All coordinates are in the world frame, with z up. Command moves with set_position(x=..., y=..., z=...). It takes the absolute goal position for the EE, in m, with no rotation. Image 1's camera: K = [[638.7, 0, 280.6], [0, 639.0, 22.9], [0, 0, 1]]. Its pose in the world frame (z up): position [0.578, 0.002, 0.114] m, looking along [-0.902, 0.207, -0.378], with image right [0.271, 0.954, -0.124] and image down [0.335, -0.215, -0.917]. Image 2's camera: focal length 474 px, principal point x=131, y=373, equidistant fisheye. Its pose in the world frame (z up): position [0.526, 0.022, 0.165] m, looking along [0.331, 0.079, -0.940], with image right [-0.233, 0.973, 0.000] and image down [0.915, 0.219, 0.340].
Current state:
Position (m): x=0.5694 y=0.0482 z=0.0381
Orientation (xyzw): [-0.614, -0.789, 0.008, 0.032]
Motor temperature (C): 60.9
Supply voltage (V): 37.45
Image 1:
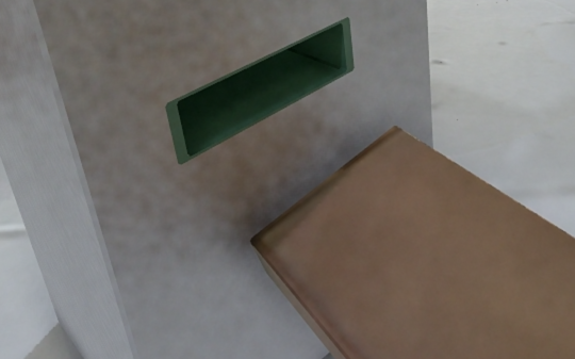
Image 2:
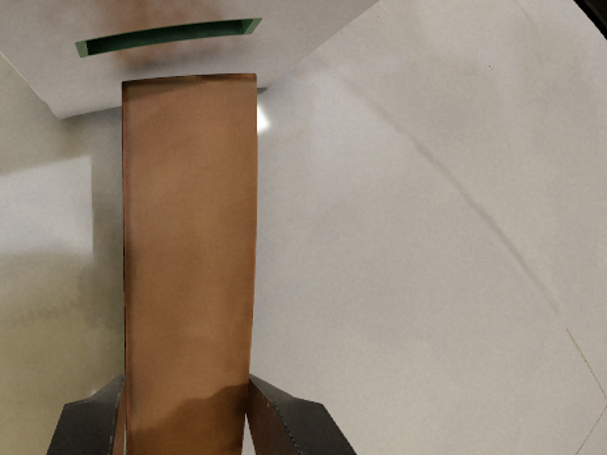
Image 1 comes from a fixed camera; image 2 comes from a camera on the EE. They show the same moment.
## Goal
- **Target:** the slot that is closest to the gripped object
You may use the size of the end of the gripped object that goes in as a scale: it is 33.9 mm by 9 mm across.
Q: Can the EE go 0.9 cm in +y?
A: set_position(x=0.5694, y=0.0572, z=0.0381)
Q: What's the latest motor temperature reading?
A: 60.9 C
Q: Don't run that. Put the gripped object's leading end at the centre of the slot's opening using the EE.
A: set_position(x=0.5681, y=0.0405, z=0.0617)
